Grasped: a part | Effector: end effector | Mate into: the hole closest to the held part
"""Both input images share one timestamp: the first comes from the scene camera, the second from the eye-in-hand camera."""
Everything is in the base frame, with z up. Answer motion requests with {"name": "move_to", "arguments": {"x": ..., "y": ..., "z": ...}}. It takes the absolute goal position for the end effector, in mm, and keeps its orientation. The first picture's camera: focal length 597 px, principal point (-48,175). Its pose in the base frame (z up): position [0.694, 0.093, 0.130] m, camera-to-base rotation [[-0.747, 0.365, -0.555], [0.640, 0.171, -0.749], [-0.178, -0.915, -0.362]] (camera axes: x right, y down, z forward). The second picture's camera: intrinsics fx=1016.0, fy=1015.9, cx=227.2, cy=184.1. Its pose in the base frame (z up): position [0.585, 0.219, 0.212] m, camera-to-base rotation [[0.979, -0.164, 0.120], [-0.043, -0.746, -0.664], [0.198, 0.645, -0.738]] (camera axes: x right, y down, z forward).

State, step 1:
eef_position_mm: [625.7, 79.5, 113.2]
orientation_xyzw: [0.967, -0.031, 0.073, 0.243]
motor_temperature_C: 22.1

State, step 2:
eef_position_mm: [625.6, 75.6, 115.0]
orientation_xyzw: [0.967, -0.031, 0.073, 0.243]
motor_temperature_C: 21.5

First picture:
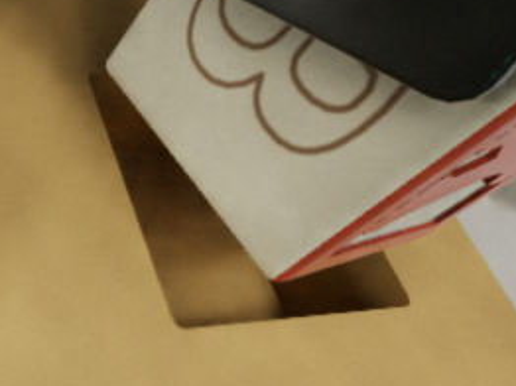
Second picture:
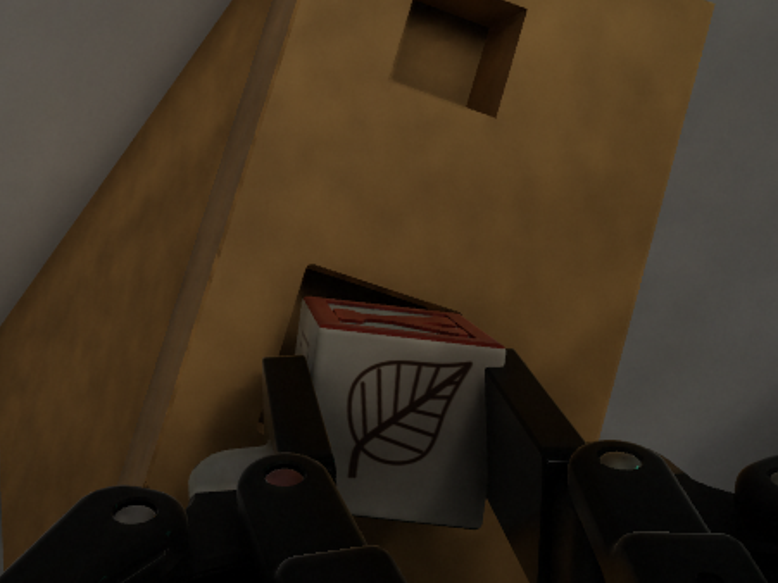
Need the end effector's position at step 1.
[625.7, 79.5, 113.2]
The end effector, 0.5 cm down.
{"name": "move_to", "arguments": {"x": 625.6, "y": 75.6, "z": 110.0}}
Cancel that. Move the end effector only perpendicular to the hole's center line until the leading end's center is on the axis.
{"name": "move_to", "arguments": {"x": 625.5, "y": 76.8, "z": 113.9}}
